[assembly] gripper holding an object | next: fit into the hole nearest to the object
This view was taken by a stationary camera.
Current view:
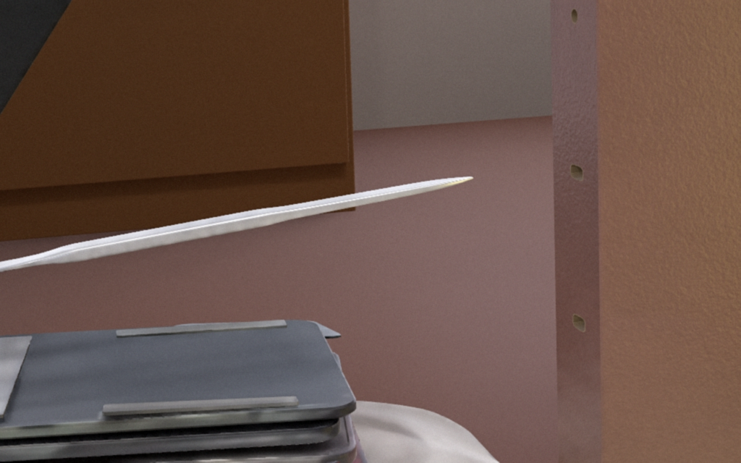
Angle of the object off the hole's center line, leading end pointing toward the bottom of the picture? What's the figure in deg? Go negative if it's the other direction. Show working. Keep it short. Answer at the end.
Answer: Leading end at (472, 177)
50 mm back along its center line: (272, 215)
If it were straight, that would be at (272, 200)
The difference has a component of 14.9 px toward the bottom of the picture
At about 4.33 px/mm, that's 14.9 / 4.33 = 3.4 mm
Its tail end leans asin(3.4 / 50) = 4° that way, so its leading end points toward the top of the picture
Answer: -4
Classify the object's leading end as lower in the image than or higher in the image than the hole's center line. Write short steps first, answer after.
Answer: Leading end at (472, 177), hole at (576, 172)
Gap along the axis ≈ 26.2 mm
Pushed straight in, it lands at (572, 166)
Its miss has a component of 6.6 px toward the top of the picture
Scale that way ≈ 4.11 px/mm
Offset = 6.6 / 4.11 = 1.6 mm
Answer: Higher
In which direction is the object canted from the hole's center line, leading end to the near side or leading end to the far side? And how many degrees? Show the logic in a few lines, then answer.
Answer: If it were straight, the object would be seen about 68° from end-on
It's seen about 70° from end-on
Its tail end leans 70 - 68 = 2° to the far side, so its leading end points to the near side
Answer: 2 deg to the near side
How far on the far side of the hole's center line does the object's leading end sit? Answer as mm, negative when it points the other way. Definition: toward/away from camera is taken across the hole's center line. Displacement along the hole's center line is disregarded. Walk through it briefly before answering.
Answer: Leading end at (472, 177), hole at (576, 172)
Gap along the axis ≈ 26.2 mm
Pushed straight in, it lands at (572, 166)
Its miss has a component of 4.0 px to the far side
Scale that way ≈ 1.75 px/mm
Offset = 4.0 / 1.75 = 2.3 mm
Answer: 2.3
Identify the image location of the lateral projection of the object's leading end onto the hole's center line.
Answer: (477, 184)
